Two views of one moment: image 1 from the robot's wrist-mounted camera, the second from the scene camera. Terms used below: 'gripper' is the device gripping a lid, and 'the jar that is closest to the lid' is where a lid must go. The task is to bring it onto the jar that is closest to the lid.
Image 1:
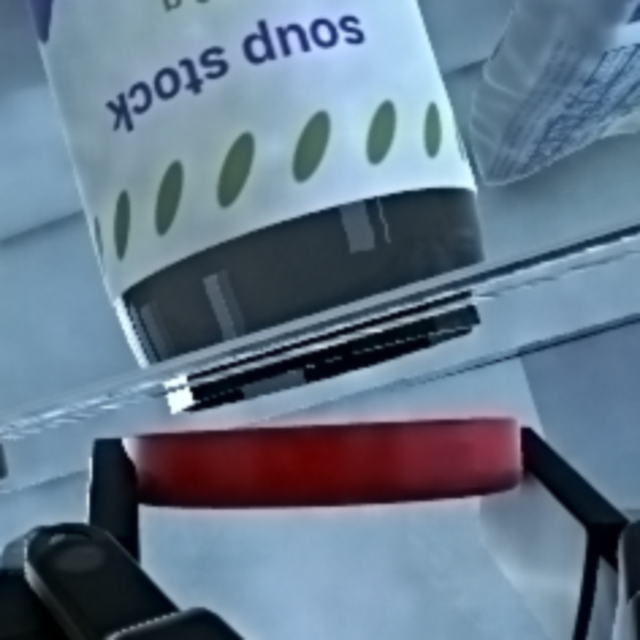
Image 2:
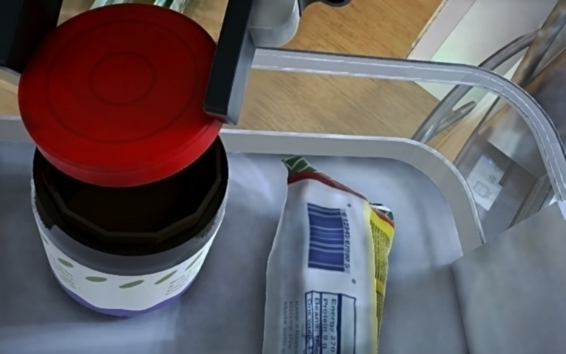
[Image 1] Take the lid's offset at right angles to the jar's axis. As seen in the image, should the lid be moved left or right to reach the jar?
Right
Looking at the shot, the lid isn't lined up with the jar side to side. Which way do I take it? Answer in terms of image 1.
Right
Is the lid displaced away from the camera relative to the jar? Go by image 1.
No
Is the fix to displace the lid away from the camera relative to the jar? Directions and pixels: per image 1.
Yes
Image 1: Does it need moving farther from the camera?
Yes.
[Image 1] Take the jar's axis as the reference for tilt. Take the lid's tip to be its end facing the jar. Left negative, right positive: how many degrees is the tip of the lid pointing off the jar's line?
12°
